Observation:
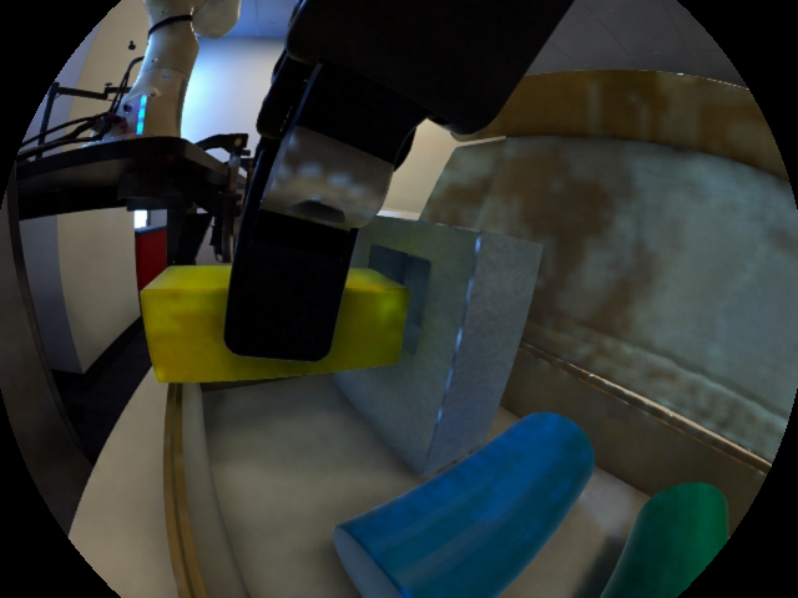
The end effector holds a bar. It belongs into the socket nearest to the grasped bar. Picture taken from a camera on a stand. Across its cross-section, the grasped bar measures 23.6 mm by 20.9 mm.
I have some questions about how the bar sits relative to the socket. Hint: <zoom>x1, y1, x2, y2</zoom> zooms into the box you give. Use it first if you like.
<zoom>120, 110, 520, 510</zoom>
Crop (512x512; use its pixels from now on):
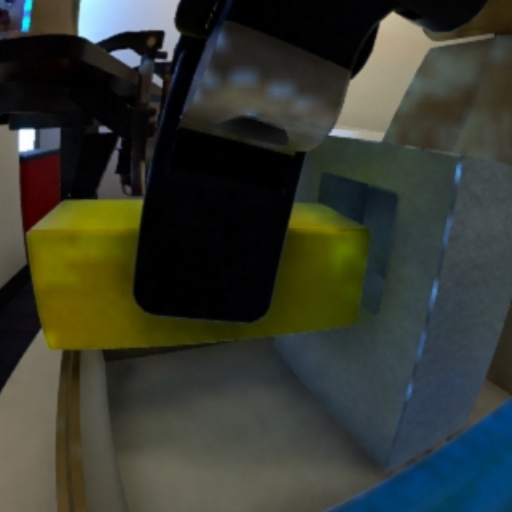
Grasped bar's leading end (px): (338,260)
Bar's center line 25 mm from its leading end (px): (226,264)
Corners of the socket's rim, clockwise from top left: (321,170), (399,193), (378,317), (310,268)
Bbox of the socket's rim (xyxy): [310, 170, 399, 317]
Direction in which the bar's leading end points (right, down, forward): [0.86, -0.01, 0.51]
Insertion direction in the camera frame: [0.80, -0.06, 0.60]
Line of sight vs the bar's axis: 62.3°
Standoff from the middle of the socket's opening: 1.5 mm
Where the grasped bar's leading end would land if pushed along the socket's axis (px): (344,259)
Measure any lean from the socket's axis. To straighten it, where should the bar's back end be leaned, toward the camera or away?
It should be leaned toward the camera.
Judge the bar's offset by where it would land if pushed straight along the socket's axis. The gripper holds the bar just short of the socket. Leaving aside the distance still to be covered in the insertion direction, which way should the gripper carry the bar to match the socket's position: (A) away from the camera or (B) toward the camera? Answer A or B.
B
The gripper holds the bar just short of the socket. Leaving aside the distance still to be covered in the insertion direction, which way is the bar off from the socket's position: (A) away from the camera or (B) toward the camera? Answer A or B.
A
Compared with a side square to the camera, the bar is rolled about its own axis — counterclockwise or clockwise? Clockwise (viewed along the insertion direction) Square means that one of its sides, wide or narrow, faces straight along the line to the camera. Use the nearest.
Clockwise
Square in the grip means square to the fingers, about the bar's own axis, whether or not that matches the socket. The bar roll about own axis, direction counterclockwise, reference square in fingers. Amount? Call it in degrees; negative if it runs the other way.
-1.8
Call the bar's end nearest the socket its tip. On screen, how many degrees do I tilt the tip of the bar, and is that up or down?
2.9°, up
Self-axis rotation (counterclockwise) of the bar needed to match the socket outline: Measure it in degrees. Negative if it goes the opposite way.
0.1
